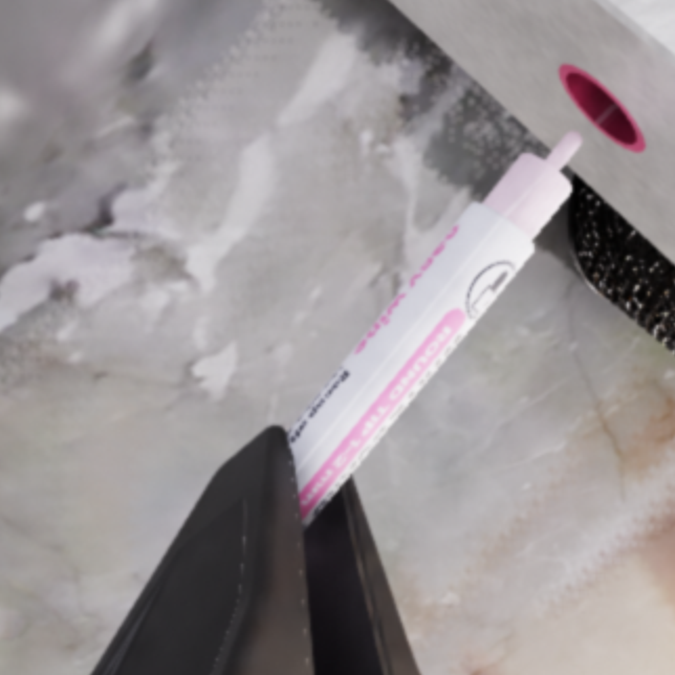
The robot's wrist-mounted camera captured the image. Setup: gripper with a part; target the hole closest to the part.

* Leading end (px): [578, 133]
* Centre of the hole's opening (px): [600, 109]
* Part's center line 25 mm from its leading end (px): [449, 292]
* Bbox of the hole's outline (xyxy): [566, 72, 636, 144]
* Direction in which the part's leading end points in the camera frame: [0.62, -0.78, -0.10]
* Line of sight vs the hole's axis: 74.8°
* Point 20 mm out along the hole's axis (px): [474, 227]
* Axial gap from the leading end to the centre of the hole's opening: 3.2 mm
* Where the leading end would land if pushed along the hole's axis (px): [598, 114]
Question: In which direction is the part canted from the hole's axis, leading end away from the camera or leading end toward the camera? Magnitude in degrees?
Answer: 6.3° away
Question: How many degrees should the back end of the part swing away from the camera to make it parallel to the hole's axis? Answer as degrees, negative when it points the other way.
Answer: 6.3
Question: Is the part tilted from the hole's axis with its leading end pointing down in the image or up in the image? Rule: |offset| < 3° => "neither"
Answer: Up
